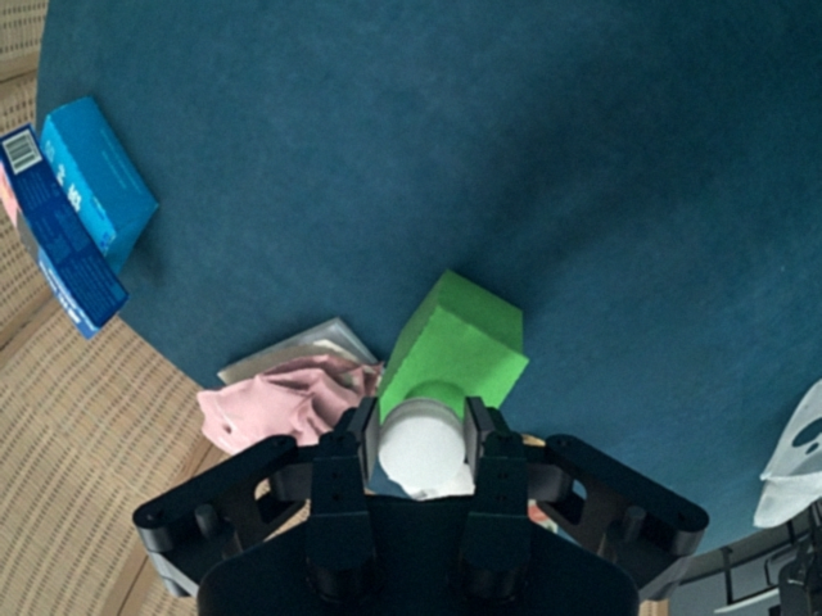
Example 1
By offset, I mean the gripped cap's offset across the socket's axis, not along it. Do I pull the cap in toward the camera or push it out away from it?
Push it out away from the camera, 2 mm.
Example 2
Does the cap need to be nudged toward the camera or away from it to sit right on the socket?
Away from it
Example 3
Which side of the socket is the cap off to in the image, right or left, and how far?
Left, 8 mm
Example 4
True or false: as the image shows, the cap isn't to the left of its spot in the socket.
False
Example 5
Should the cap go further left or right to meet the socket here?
right
